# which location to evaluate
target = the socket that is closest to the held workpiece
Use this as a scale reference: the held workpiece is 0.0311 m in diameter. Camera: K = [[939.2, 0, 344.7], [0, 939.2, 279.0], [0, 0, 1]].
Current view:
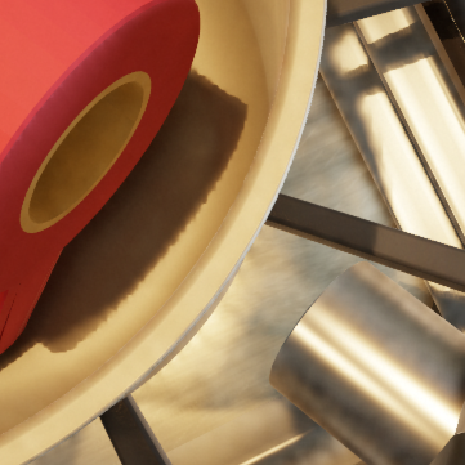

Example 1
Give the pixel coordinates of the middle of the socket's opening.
[88, 153]

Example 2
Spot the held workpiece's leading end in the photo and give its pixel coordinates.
[320, 323]

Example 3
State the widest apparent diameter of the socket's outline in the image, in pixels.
175

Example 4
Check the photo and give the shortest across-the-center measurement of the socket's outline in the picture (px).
51

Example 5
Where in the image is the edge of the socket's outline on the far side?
[107, 167]

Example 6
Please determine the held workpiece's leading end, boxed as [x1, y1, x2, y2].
[268, 260, 369, 385]

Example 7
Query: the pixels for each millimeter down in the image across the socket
5.1

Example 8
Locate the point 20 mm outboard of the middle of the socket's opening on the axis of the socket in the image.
[169, 214]

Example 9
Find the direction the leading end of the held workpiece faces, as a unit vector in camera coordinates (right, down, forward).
[-0.77, -0.59, 0.24]

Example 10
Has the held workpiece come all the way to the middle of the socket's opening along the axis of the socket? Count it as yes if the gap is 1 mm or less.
no

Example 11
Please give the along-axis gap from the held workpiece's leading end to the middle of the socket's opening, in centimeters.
5.70

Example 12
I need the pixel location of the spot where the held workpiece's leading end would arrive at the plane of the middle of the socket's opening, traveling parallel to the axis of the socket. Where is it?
[90, 151]

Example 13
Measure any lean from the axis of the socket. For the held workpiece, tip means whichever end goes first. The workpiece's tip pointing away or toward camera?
away

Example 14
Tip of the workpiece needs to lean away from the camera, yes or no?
No
